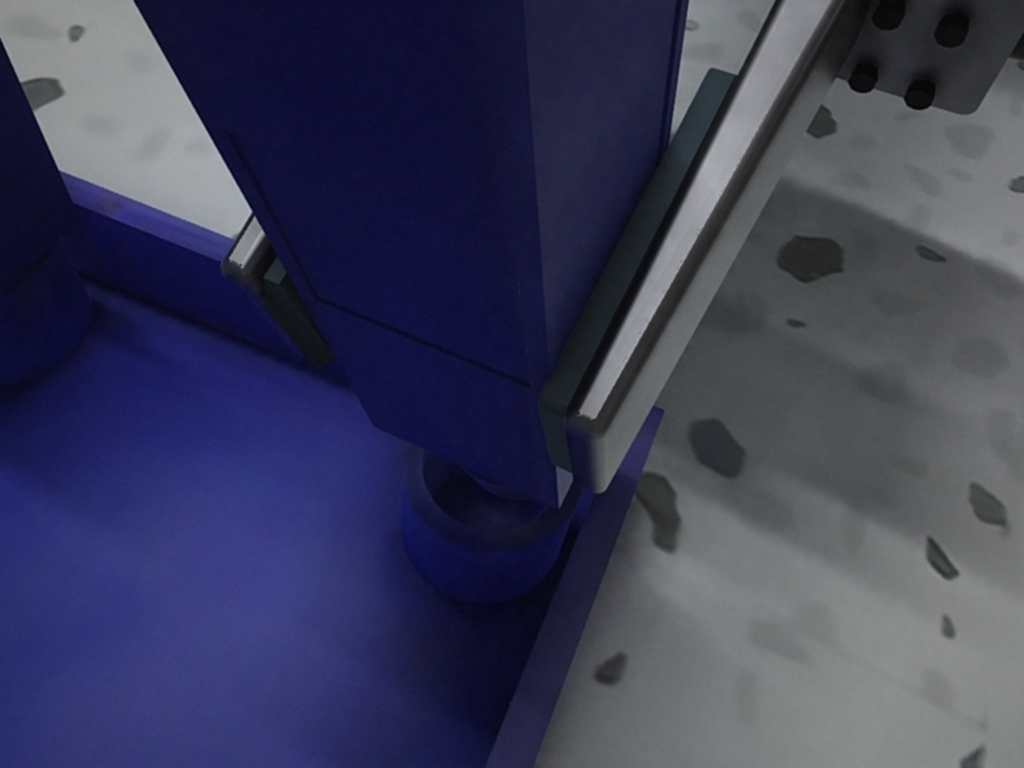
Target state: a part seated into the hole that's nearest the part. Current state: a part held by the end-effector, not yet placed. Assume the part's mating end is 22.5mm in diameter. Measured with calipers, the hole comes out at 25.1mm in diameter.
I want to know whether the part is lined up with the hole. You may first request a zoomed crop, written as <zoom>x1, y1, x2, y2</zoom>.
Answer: <zoom>270, 0, 830, 560</zoom>
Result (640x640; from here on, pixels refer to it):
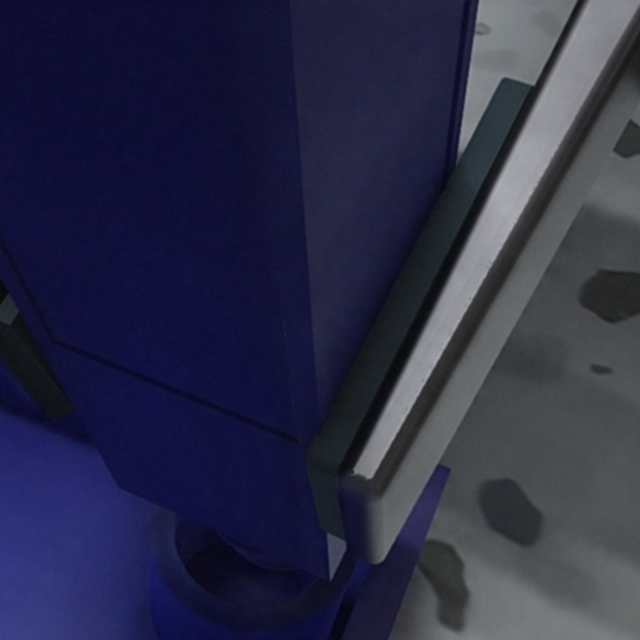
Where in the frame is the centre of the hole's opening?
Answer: x=254, y=531
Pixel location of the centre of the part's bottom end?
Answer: x=286, y=508
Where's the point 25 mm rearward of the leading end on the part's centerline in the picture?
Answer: x=274, y=437
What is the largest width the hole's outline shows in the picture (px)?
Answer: 161 px
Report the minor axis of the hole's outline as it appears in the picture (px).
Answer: 141 px
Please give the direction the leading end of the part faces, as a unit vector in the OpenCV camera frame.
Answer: [0.07, 0.43, 0.90]
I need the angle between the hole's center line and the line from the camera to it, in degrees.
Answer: 29°
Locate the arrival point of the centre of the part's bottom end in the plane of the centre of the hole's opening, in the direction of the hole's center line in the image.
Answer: x=283, y=521
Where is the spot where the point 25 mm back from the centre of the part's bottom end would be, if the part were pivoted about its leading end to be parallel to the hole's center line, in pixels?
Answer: x=307, y=413
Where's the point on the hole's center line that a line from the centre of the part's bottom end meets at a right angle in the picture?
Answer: x=257, y=518
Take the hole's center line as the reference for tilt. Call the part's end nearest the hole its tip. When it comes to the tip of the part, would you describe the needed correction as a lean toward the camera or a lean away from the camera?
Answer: Toward
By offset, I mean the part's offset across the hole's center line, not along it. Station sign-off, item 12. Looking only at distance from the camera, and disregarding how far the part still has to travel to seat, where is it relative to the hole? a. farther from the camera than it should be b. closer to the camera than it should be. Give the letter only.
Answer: a
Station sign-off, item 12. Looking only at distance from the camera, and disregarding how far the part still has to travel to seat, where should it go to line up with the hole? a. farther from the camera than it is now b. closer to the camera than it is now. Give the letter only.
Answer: b
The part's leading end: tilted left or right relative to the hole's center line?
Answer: Right
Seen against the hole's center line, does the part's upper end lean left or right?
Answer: Left
